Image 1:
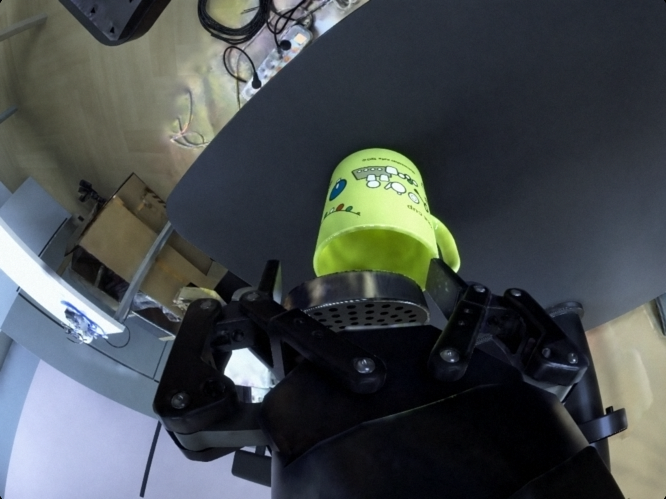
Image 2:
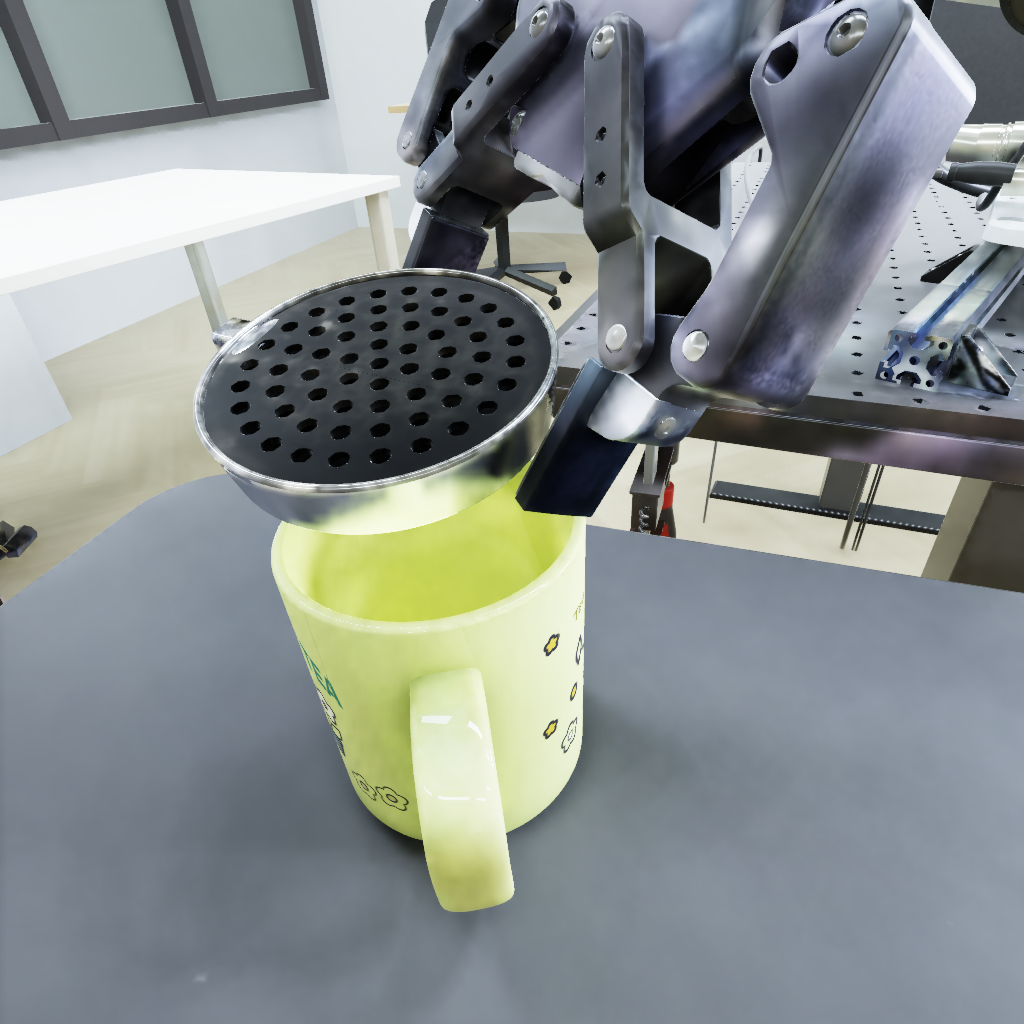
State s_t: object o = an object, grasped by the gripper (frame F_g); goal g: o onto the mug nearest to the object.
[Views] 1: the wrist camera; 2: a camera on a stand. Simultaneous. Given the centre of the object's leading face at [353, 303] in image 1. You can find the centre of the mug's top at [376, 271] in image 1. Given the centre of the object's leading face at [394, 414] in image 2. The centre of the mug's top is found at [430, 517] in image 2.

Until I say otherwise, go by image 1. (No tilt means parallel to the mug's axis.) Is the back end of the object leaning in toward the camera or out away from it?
away
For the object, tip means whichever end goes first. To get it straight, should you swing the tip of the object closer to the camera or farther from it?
farther
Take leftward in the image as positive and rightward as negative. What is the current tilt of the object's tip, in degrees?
9°
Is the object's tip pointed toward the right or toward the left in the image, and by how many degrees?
Toward the left, 9°
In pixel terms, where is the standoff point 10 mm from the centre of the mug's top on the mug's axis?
[376, 284]
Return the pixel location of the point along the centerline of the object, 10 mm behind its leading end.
[354, 318]
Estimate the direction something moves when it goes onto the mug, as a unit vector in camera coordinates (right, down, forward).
[0.10, -0.74, 0.66]
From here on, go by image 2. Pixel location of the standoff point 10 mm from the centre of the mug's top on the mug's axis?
[425, 486]
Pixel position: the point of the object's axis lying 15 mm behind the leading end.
[381, 368]
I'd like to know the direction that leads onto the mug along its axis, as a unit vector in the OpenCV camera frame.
[0.06, 0.81, 0.58]
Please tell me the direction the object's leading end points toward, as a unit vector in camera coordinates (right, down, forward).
[0.09, 0.67, 0.74]
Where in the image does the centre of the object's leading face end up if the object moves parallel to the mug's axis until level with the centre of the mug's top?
[408, 493]
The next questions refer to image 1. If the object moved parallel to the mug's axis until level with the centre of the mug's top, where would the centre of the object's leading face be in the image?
[355, 270]
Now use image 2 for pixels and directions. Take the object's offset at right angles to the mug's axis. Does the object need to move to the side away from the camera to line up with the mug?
No
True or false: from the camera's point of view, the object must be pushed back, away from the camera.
False
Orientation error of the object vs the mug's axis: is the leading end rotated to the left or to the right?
right
